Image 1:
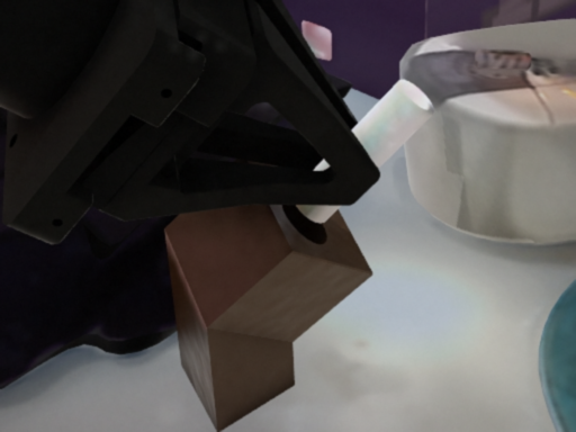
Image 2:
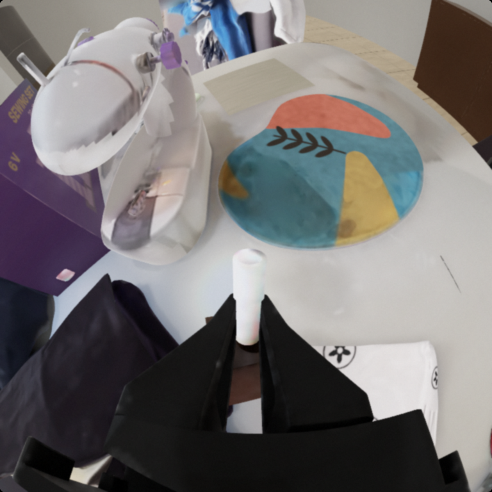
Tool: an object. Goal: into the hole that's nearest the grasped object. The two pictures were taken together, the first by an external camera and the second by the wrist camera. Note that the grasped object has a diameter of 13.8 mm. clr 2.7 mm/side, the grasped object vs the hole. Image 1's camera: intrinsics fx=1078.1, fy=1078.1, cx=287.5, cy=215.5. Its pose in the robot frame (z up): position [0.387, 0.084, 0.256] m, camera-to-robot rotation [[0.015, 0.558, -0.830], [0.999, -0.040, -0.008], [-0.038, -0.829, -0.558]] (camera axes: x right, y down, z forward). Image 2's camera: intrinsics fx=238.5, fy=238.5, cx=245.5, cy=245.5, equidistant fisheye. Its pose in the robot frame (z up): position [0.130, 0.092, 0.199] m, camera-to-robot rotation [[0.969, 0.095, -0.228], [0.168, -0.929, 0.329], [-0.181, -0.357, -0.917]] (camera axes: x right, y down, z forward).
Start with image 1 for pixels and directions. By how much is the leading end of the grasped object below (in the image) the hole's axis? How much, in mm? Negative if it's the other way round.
-2.1
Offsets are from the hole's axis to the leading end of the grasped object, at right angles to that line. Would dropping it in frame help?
Yes
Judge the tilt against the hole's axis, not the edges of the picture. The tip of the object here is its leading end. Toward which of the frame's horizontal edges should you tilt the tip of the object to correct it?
Toward the top edge
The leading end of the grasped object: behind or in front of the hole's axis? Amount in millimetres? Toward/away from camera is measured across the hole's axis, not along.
behind, 3.0 mm
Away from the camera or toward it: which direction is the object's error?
Away from the camera.
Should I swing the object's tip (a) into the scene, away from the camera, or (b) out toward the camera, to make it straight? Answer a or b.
b
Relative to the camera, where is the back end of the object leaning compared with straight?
Toward the camera
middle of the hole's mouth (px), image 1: (304, 219)
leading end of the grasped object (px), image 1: (309, 206)
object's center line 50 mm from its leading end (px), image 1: (416, 96)
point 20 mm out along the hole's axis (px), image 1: (349, 178)
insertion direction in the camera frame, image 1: [-0.68, 0.62, 0.40]
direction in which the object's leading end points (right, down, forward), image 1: [-0.61, 0.63, 0.47]
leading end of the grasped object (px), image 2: (247, 335)
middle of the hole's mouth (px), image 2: (254, 339)
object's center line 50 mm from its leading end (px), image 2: (250, 257)
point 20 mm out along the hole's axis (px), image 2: (254, 312)
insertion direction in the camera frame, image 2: [0.01, 0.91, 0.42]
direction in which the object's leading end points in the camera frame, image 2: [-0.02, 0.87, 0.50]
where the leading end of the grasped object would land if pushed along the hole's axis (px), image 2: (247, 339)
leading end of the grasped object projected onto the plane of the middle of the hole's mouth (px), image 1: (302, 212)
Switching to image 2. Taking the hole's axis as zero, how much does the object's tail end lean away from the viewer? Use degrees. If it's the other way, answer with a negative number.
-5
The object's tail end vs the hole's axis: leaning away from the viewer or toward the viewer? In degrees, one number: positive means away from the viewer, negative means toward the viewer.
-5
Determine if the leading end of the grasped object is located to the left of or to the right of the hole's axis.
left
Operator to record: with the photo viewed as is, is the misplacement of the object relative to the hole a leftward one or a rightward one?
Leftward
